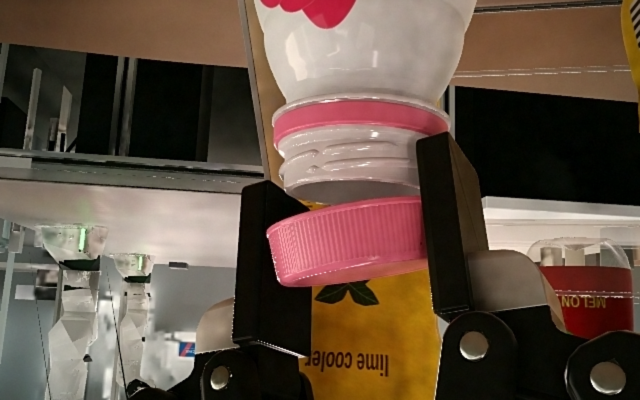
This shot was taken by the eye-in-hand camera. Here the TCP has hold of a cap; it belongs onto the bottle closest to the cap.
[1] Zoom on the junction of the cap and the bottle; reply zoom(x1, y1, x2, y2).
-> zoom(210, 70, 520, 380)
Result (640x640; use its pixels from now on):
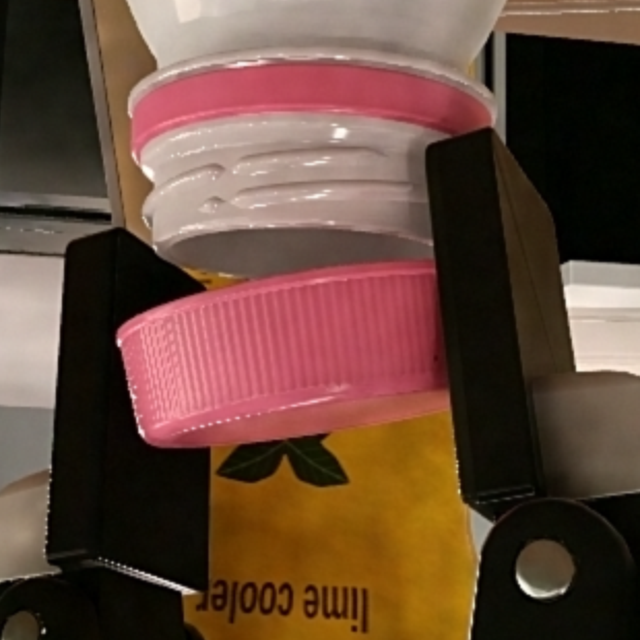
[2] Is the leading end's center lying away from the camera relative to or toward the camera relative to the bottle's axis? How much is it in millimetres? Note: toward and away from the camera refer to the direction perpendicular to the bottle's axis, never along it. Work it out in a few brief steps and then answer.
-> Leading end at (307, 309), bottle at (306, 258)
Gap along the axis ≈ 6.5 mm
Pushed straight on, it lands at (308, 249)
Its miss has a component of 8.5 px toward the camera
Scale that way ≈ 1.78 px/mm
Offset = 8.5 / 1.78 = 4.8 mm
Final answer: toward, 4.8 mm
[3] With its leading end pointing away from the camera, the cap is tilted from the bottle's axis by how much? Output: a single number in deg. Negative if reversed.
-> 1
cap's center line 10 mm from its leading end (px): (322, 401)
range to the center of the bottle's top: 13.6 cm
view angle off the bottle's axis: 79°
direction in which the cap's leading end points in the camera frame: [-0.14, -0.97, 0.22]
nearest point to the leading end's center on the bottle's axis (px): (304, 315)
